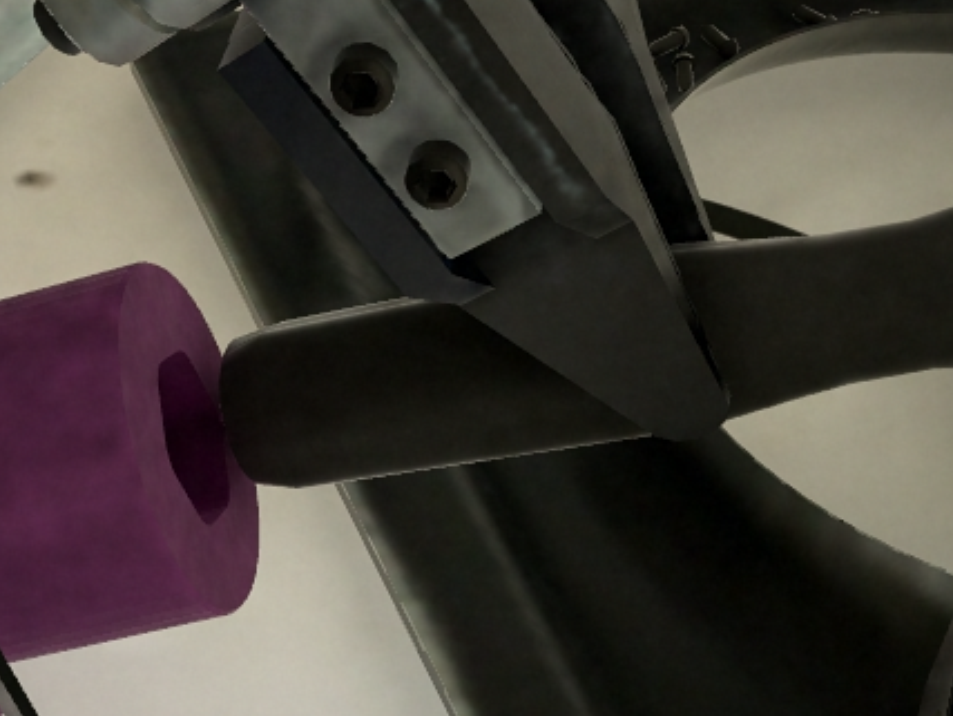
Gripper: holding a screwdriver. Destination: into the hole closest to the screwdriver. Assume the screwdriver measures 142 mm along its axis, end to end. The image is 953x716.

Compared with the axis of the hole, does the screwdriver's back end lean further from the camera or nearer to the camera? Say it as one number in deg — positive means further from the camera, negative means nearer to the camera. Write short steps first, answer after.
If it were straight, the screwdriver would be seen about 73° from end-on
It's seen about 66° from end-on
Its back end leans 73 - 66 = 7° nearer to the camera, so its leading end points further from the camera
So: -7
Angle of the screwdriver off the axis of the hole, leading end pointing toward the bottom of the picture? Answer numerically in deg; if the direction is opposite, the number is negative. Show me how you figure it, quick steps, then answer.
Leading end at (240, 413)
50 mm back along its center line: (693, 334)
If it were straight, that would be at (691, 301)
The difference has a component of 32.4 px toward the bottom of the picture
At about 9.85 px/mm, that's 32.4 / 9.85 = 3.3 mm
Its back end leans asin(3.3 / 50) = 4° that way, so its leading end points toward the top of the picture
So: -4
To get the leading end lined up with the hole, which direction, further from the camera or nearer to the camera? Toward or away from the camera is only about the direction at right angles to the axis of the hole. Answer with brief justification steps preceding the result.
Leading end at (240, 413), hole at (195, 436)
Gap along the axis ≈ 2.9 mm
Pushed straight in, it lands at (216, 419)
Its miss has a component of 24.7 px further from the camera
Scale that way ≈ 2.89 px/mm
Offset = 24.7 / 2.89 = 8.5 mm
So: nearer
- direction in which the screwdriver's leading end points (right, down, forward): [-0.93, 0.14, 0.33]
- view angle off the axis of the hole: 72 degrees
